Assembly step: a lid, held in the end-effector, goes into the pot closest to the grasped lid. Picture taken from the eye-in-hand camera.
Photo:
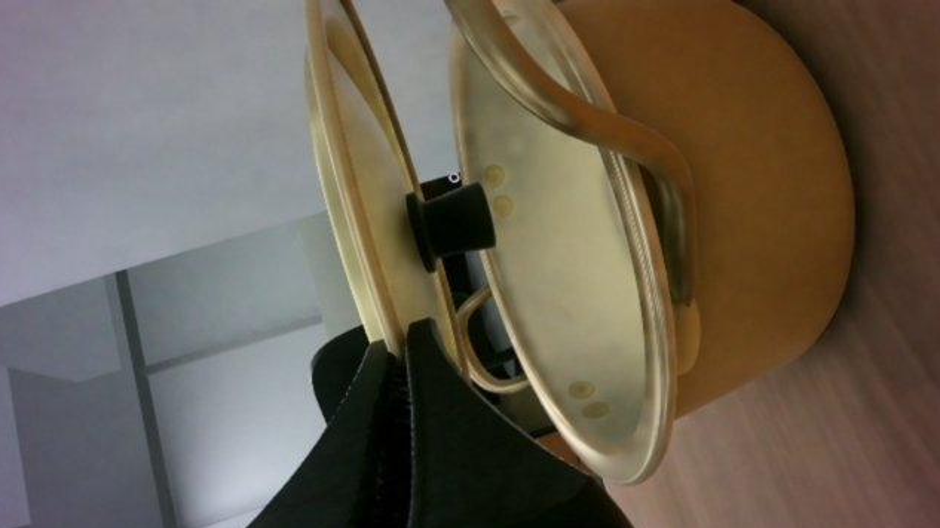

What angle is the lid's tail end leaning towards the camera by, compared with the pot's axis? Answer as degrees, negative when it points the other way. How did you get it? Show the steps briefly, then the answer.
If it were straight, the lid would be seen about 77° from end-on
It's seen about 88° from end-on
Its tail end leans 88 - 77 = 11° further from the camera, so its leading end points nearer to the camera
=> -11
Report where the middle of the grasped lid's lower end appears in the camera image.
[491, 211]
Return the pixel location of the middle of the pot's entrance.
[523, 238]
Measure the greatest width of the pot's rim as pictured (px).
474 px
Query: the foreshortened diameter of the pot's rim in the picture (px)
140 px
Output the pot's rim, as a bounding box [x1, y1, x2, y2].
[453, 1, 642, 460]
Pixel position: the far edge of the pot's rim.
[480, 246]
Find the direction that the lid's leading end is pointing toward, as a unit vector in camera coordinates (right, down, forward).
[0.96, -0.27, -0.03]
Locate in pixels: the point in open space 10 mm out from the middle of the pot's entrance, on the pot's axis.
[495, 246]
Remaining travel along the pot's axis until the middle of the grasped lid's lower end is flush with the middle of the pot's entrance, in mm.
8.3 mm
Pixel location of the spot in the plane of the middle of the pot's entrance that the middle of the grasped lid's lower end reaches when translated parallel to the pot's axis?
[514, 204]
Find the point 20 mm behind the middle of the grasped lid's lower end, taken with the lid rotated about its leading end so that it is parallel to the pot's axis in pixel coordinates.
[434, 227]
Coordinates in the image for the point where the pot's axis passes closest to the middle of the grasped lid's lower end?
[500, 245]
